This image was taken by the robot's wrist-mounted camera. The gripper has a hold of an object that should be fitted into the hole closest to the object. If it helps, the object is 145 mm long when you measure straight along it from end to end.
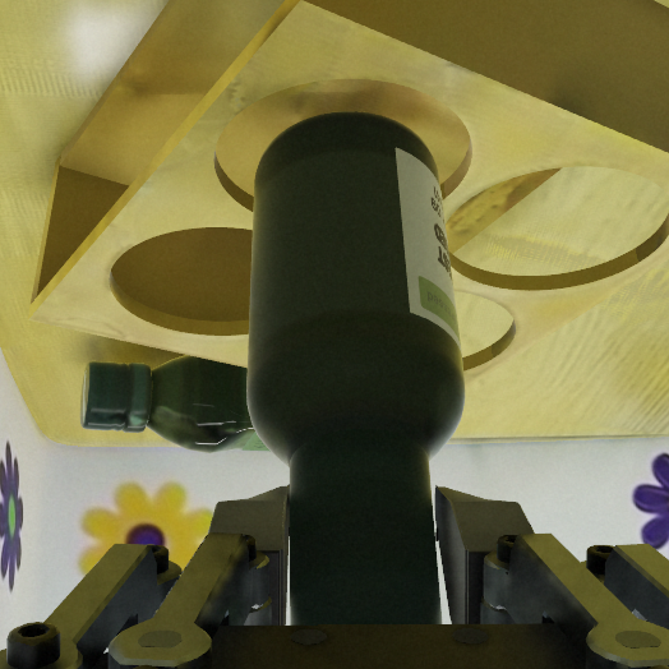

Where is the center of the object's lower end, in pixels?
(346, 168)

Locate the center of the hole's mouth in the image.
(343, 162)

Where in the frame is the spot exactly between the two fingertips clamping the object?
(359, 500)

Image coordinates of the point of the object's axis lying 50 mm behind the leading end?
(352, 326)

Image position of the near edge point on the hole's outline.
(339, 78)

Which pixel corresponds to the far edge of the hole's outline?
(347, 231)

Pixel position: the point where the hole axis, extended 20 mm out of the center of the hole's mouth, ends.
(346, 225)

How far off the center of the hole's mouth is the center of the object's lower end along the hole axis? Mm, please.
7.4 mm

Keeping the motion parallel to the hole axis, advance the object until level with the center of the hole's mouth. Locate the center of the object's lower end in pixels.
(344, 146)

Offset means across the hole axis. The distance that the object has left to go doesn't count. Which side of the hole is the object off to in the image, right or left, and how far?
Right, 0.6 mm

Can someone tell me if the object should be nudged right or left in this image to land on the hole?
It should be nudged left.

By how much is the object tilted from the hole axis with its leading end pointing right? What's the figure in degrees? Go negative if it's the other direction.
0

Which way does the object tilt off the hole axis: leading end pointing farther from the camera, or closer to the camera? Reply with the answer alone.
Farther

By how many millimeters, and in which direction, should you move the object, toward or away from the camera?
7.3 mm away from the camera
